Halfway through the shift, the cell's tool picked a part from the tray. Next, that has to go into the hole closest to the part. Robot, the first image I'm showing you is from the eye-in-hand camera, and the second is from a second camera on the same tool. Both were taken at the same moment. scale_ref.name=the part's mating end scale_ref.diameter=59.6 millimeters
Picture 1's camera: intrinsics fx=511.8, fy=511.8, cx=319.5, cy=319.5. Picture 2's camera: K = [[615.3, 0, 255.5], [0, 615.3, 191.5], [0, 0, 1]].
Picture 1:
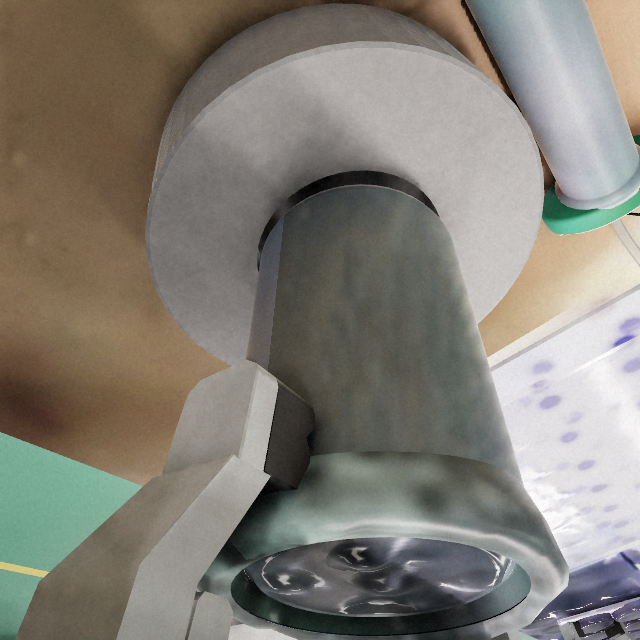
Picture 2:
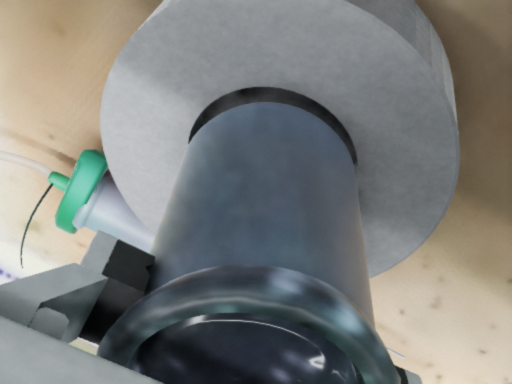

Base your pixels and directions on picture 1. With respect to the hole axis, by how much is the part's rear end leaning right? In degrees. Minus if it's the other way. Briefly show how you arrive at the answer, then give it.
Leading end at (356, 264)
50 mm back along its center line: (365, 394)
If it were straight, that would be at (397, 388)
The difference has a component of 32.4 px left
At about 4.11 px/mm, that's 32.4 / 4.11 = 7.9 mm
Its rear end leans asin(7.9 / 50) = 9° that way, so its leading end points right
=> -9

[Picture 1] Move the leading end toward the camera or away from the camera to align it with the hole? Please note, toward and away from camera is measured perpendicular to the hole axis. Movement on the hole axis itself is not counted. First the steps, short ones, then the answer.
Picture 1: leading end at (356, 264), hole at (351, 257)
Picture 2: leading end at (267, 177), hole at (270, 164)
Let g be the gap along the axis, d the offset away from picture 1's camera, and s the offset to the right in picture 1
s ≈ 1.0 mm
In picture 1 it looks 2.7 mm out along the axis: 0.62 g + 0.79 d = 2.7
In picture 2 it looks 4.8 mm out along the axis: 0.59 g - 0.47 d + 0.66 s = 4.8
Solving: g = 6.0 mm, d = -1.3 mm
=> Away

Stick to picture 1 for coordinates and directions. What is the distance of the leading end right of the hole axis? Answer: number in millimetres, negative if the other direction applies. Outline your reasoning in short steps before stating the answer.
Leading end at (356, 264), hole at (351, 257)
Gap along the axis ≈ 6.0 mm
Pushed straight in, it lands at (353, 253)
Its miss has a component of 3.0 px right
Scale that way ≈ 3.11 px/mm
Offset = 3.0 / 3.11 = 1.0 mm
=> 1.0

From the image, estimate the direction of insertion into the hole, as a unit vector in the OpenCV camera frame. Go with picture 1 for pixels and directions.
[-0.15, -0.68, 0.72]

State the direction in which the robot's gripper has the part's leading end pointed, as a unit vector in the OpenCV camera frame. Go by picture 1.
[0.01, -0.71, 0.71]

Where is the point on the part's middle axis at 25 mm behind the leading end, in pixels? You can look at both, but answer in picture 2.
(263, 218)

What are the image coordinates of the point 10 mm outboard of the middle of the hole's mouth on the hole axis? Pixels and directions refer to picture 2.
(265, 180)

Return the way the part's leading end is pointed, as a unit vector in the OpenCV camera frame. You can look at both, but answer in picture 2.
[0.07, -0.53, 0.84]

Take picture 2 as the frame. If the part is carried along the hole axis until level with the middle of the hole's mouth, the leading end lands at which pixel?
(270, 168)
